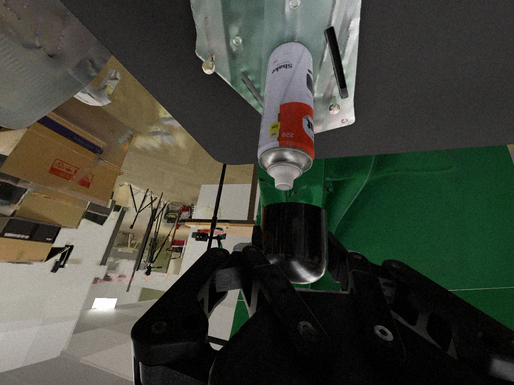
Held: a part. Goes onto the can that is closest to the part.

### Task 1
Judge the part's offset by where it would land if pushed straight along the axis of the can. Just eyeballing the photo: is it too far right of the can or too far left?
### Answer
It's too far right.
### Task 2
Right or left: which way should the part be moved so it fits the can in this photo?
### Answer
left
